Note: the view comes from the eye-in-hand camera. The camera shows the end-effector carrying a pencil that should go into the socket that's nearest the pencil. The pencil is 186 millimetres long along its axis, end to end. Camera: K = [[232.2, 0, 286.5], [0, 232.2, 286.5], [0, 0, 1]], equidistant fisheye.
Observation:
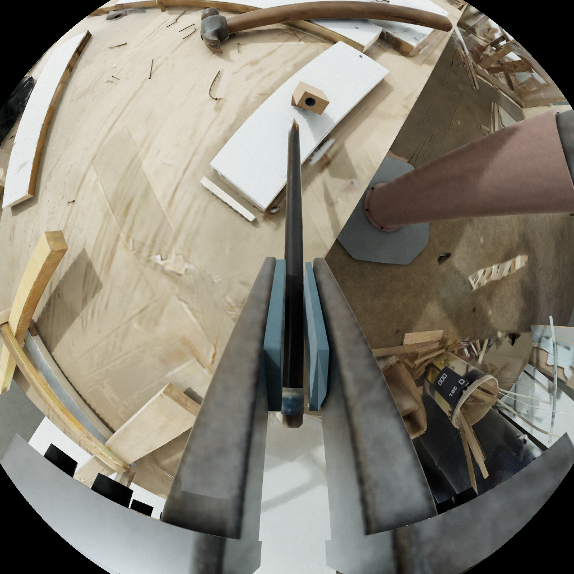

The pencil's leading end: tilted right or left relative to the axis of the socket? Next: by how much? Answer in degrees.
right, 6°

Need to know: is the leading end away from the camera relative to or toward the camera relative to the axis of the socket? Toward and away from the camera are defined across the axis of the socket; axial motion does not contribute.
away

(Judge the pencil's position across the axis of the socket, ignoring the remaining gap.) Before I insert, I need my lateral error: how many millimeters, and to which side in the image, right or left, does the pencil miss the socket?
15.4 mm, left

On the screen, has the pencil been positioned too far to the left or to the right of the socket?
It has been positioned too far to the left.
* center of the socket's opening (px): [310, 101]
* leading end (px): [293, 118]
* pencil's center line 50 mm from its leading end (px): [293, 152]
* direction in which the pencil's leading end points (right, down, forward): [0.02, -0.92, 0.39]
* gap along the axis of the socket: 1.1 mm
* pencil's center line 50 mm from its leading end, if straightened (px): [302, 152]
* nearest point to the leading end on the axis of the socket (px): [310, 102]
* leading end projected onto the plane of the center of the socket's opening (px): [293, 117]
